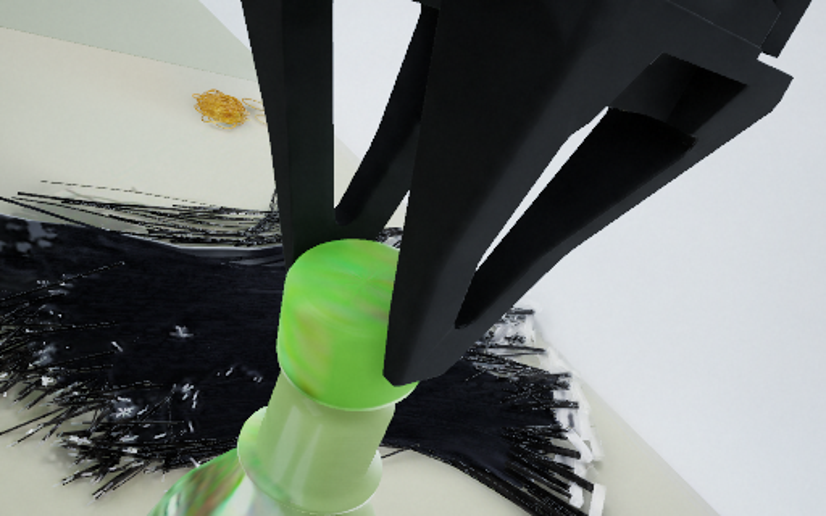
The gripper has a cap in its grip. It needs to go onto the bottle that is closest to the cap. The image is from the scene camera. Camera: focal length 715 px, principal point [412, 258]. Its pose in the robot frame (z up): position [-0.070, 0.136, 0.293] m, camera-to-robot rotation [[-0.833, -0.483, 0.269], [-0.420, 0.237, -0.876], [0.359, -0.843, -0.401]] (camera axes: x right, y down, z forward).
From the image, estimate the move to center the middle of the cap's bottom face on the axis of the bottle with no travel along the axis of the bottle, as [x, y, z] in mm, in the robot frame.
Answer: [-1.4, 3.5, 0.0]
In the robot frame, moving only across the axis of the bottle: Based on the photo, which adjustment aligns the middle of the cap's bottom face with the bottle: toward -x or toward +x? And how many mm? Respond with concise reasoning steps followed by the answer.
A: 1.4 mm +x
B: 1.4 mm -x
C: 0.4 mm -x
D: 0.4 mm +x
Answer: Move to the right ≈ 0.2 mm, along [-0.95, -0.32, 0.00]
Move further from the camera ≈ -3.8 mm, along [0.32, -0.95, 0.00]
x: 0.2 × -0.95 + -3.8 × 0.32 = -1.4 mm
=> B
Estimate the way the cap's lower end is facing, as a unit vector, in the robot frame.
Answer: [-0.08, -0.25, -0.96]
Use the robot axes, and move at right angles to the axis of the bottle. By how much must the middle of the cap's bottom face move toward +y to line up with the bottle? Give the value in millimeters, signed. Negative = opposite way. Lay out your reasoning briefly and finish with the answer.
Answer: Move to the right ≈ 0.2 mm, along [-0.95, -0.32, 0.00]
Move further from the camera ≈ -3.8 mm, along [0.32, -0.95, 0.00]
y: 0.2 × -0.32 + -3.8 × -0.95 = 3.5 mm
=> 3.5
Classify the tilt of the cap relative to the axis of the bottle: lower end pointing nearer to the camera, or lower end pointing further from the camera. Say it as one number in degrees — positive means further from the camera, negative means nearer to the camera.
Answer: 12
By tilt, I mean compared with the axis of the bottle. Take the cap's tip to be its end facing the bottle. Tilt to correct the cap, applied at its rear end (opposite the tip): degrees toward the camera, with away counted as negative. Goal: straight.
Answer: -12°
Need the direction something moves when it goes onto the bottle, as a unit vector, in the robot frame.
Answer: [0.00, 0.00, -1.00]
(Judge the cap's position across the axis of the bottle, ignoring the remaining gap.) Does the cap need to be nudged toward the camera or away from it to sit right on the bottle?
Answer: Toward it
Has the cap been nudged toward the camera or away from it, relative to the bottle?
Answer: Away from it
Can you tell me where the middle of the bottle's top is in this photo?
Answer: [338, 389]
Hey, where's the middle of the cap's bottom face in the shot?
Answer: [351, 355]
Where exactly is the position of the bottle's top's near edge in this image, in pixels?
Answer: [323, 425]
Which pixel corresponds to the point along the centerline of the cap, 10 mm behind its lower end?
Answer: [358, 318]
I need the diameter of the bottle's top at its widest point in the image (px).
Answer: 121
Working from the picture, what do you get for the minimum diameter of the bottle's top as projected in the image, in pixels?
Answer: 71
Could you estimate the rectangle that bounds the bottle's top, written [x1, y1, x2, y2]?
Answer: [280, 352, 394, 432]
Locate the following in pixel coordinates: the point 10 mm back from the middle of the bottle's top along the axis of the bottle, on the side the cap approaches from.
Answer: [354, 350]
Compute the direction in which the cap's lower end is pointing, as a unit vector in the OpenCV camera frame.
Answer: [-0.17, 0.79, 0.58]
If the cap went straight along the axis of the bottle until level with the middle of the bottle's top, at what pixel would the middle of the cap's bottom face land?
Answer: [341, 379]
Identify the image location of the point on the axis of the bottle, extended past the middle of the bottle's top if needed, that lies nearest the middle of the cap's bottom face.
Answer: [348, 365]
